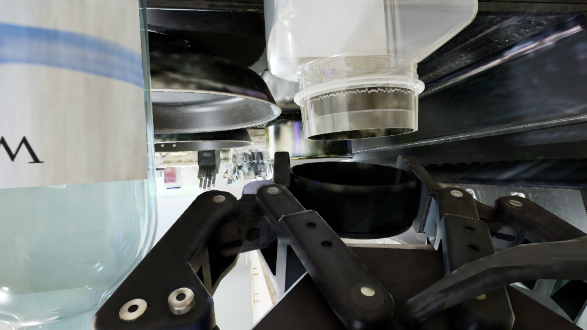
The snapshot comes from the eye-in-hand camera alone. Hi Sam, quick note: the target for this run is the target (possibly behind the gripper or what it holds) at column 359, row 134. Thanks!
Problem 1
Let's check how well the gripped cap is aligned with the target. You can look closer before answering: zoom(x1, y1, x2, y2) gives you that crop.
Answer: zoom(250, 40, 470, 260)
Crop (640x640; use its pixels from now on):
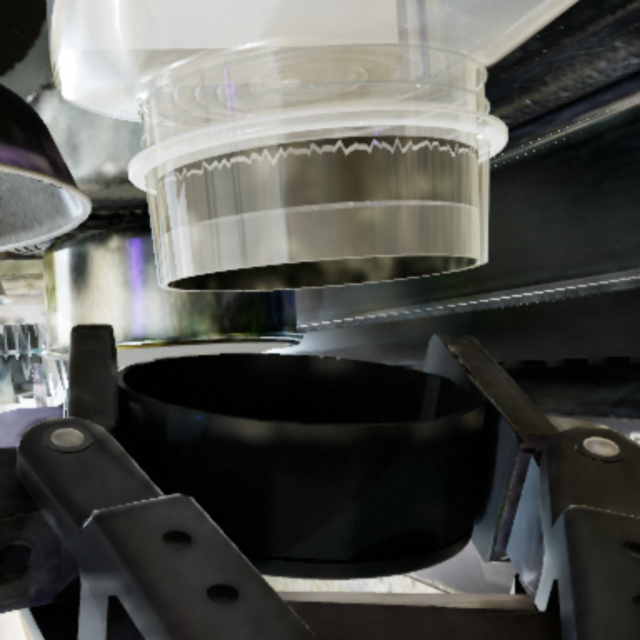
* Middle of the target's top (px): x=318, y=275
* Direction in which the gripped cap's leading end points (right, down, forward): [0.03, -0.98, -0.18]
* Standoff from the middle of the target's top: 16.0 mm

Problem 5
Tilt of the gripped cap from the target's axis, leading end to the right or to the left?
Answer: Right
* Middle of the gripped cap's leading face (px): x=293, y=382

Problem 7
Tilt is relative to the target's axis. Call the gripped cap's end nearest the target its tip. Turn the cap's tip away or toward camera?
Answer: away

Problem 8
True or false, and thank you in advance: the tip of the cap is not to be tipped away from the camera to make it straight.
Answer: False
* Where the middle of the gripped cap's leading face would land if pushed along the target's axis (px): x=286, y=276

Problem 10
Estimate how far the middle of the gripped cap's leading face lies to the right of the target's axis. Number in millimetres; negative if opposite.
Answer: -4.7
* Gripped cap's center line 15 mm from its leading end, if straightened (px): x=299, y=482
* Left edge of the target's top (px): x=159, y=287

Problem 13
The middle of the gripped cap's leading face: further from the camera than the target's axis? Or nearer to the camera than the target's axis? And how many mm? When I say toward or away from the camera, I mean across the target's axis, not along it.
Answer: Hard to tell from this view: probably between 9.0 mm nearer and 4.0 mm further. A closer look or another angle would help.
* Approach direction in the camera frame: [-0.06, -1.00, 0.01]
